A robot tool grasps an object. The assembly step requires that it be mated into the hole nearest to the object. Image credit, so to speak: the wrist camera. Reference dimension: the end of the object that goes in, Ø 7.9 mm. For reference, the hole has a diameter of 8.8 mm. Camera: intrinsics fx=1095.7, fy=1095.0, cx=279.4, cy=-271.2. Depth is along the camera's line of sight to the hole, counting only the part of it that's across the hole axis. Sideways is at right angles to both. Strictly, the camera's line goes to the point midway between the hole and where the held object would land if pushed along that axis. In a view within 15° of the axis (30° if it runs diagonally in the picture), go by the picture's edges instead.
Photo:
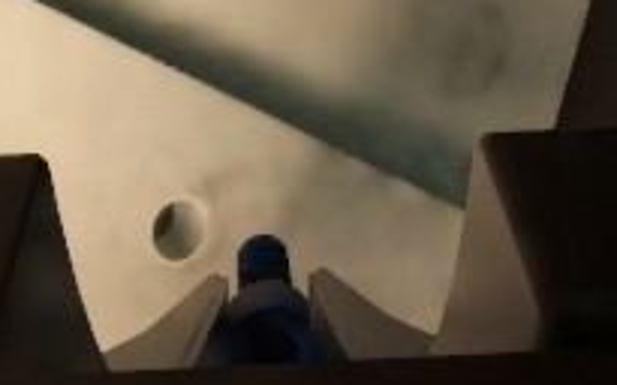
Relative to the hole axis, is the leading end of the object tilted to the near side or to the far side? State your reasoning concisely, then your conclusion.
Leading end at (262, 258)
20 mm back along its center line: (268, 324)
If it were straight, that would be at (325, 291)
The difference has a component of 32.1 px to the near side
At about 6.43 px/mm, that's 32.1 / 6.43 = 5.0 mm
Its back end leans asin(5.0 / 20) = 14° that way, so its leading end points to the far side
Answer: far side
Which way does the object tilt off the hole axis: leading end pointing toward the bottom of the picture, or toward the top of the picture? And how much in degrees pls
up, 20°
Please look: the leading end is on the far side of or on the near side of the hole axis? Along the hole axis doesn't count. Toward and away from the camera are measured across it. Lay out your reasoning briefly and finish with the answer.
Leading end at (262, 258), hole at (179, 230)
Gap along the axis ≈ 14.5 mm
Pushed straight in, it lands at (224, 238)
Its miss has a component of 44.2 px to the far side
Scale that way ≈ 5.55 px/mm
Offset = 44.2 / 5.55 = 8.0 mm
Answer: far side
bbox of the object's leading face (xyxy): [236, 232, 287, 284]
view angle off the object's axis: 24°
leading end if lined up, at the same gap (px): (214, 250)
